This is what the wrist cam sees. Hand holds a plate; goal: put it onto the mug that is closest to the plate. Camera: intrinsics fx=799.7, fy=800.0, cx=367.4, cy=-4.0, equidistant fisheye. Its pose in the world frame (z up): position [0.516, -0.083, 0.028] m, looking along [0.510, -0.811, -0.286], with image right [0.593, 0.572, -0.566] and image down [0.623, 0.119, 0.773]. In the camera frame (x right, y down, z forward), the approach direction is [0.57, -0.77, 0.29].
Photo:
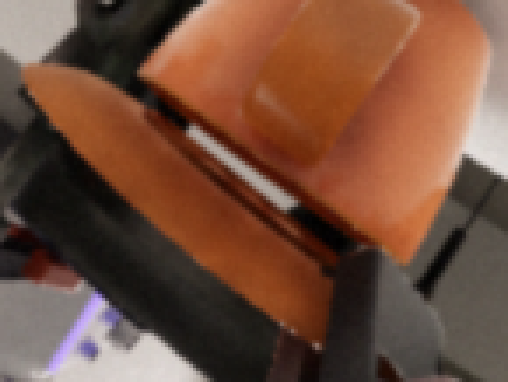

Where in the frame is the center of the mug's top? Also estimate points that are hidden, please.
(268, 174)
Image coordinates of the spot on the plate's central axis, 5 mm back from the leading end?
(238, 214)
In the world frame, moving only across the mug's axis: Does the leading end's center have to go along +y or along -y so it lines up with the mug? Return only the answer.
+y
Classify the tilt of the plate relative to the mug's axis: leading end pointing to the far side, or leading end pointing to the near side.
near side
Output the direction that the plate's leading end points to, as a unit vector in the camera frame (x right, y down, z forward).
[0.61, -0.75, 0.23]
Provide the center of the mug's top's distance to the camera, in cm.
14.4 cm
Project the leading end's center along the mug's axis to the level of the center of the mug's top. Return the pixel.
(267, 176)
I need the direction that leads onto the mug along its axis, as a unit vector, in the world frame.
[0.00, 0.00, -1.00]
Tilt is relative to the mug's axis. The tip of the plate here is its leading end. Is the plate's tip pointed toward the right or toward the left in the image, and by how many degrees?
Toward the right, 3°
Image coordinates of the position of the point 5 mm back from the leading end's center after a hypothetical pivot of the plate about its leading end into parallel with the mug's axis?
(239, 214)
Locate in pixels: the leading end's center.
(254, 194)
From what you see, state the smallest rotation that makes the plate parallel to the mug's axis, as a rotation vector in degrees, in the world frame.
[-4, 1, 0]
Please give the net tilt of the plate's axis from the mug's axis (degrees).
4
